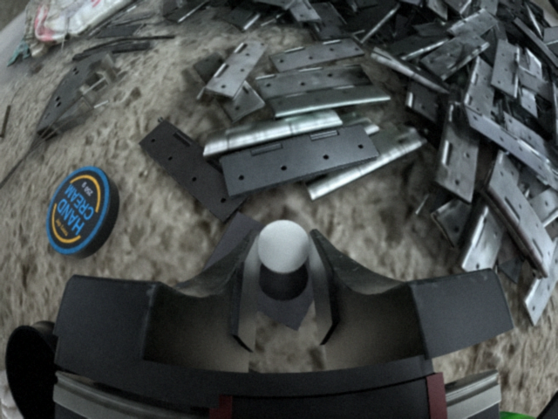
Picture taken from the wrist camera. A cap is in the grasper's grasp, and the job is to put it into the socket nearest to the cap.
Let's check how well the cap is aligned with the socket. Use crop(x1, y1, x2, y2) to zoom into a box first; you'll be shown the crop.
crop(240, 160, 380, 300)
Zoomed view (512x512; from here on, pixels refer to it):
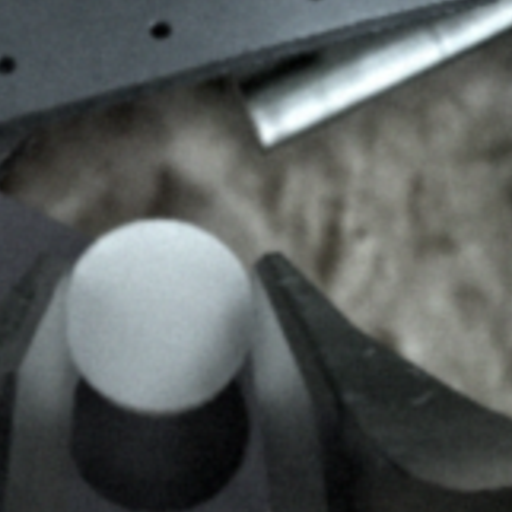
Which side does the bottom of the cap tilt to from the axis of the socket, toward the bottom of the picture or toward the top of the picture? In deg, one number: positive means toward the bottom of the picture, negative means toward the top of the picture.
-5
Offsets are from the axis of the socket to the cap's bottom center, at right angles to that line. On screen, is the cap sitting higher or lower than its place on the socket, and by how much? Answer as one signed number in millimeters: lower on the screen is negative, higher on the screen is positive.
+14.7 mm
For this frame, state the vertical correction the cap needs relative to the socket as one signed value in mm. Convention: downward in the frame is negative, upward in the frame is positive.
-14.7 mm
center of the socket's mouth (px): (157, 418)
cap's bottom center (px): (159, 326)
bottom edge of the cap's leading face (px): (159, 416)
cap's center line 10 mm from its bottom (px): (158, 317)
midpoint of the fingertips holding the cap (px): (157, 249)
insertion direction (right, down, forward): [0.02, 0.38, 0.93]
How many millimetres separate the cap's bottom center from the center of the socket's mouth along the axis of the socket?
Hard to tell from nearly end-on: probably 0 to 16 mm. A side view would help.
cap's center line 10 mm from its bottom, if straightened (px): (158, 312)
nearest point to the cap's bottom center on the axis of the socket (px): (156, 413)
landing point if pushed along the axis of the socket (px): (159, 334)
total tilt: 5°
